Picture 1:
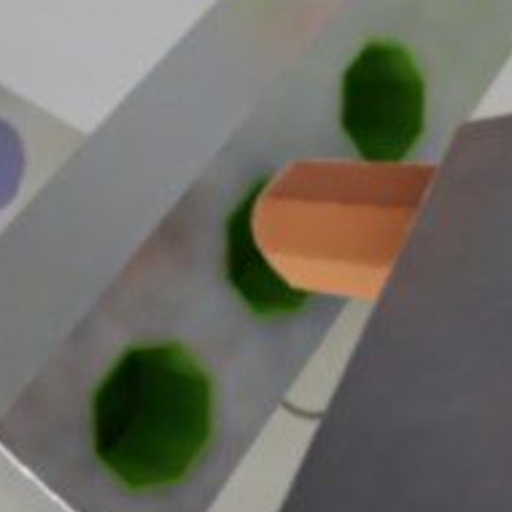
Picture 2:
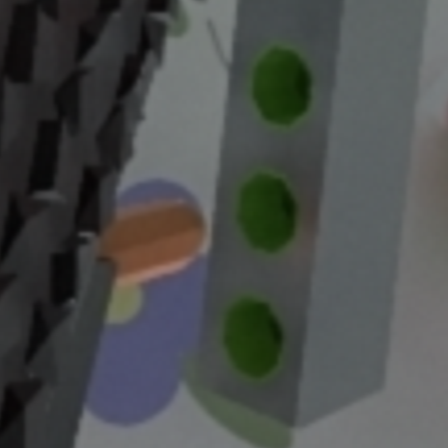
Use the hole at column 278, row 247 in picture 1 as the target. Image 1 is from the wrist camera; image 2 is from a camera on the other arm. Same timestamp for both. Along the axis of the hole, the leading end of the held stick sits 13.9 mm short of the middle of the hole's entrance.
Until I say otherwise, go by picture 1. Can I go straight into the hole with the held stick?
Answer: Not yet. Shift the held stick 4.1 mm down in the image and 13.0 mm away from the camera. Then guide it straight in.
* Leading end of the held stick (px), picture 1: (280,220)
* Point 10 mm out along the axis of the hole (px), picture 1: (323,253)
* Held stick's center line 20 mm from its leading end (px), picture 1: (388,230)
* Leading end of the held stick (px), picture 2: (192,228)
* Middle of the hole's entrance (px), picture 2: (266,212)
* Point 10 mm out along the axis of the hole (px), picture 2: (240,219)
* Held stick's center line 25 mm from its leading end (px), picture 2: (116,248)
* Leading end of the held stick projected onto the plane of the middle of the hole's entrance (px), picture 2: (230,218)
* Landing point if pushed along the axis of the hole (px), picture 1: (217,212)
